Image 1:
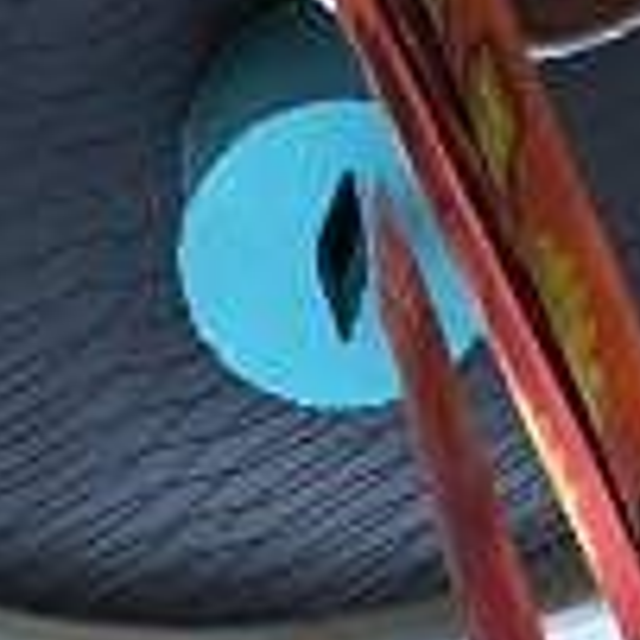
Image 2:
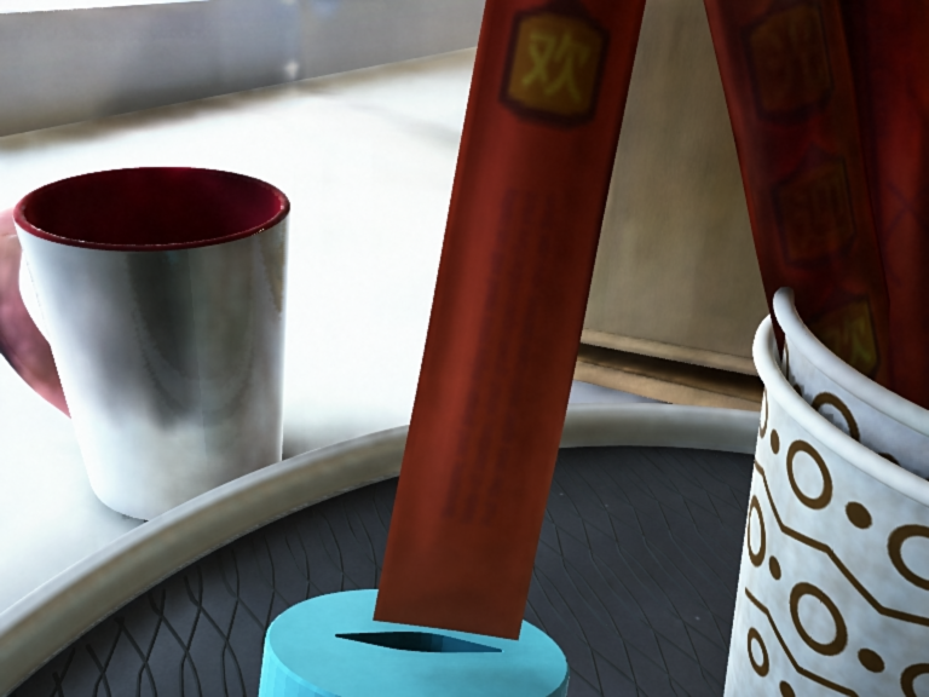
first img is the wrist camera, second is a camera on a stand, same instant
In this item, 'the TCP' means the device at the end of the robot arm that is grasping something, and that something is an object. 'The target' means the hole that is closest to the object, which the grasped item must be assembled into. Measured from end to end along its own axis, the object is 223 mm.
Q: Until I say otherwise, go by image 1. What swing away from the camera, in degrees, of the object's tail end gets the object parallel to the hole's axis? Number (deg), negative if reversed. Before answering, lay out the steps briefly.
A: If it were straight, the object would be seen about 20° from end-on
It's seen about 18° from end-on
Its tail end leans 20 - 18 = 2° toward the camera, so its leading end points away from the camera
So: 2
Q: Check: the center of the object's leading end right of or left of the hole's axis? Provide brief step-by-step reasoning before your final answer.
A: Leading end at (376, 245), hole at (342, 259)
Gap along the axis ≈ 4.6 mm
Pushed straight in, it lands at (374, 236)
Its miss has a component of 34.9 px right
Scale that way ≈ 6.08 px/mm
Offset = 34.9 / 6.08 = 5.7 mm
So: right
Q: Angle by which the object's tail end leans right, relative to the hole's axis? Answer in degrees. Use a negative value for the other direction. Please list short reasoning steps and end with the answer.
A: Leading end at (376, 245)
50 mm back along its center line: (408, 348)
If it were straight, that would be at (393, 366)
The difference has a component of 17.0 px right
At about 7.05 px/mm, that's 17.0 / 7.05 = 2.4 mm
Its tail end leans asin(2.4 / 50) = 3° that way, so its leading end points left
So: 3
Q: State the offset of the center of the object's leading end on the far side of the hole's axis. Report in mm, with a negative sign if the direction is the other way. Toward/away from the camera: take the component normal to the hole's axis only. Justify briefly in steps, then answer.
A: Image 1: leading end at (376, 245), hole at (342, 259)
Image 2: leading end at (446, 630), hole at (419, 641)
Let g be the gap along the axis, d the offset away from image 1's camera, and s the offset to the right in image 1
s ≈ 5.7 mm
In image 1 it looks -1.5 mm out along the axis: 0.35 g + 0.94 d - 0.02 s = -1.5
In image 2 it looks 2.4 mm out along the axis: 0.93 g - 0.08 d - 0.37 s = 2.4
Solving: g = 4.6 mm, d = -3.2 mm
So: -3.2
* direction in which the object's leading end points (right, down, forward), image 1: [-0.01, -0.48, 0.88]
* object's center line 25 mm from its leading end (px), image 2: (472, 490)
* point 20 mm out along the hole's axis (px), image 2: (433, 532)
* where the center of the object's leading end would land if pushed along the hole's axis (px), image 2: (442, 655)
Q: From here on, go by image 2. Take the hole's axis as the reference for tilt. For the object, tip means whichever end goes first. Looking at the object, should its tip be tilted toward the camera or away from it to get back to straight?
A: toward
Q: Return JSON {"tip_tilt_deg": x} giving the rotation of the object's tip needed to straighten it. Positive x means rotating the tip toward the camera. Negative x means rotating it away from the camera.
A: {"tip_tilt_deg": 2}
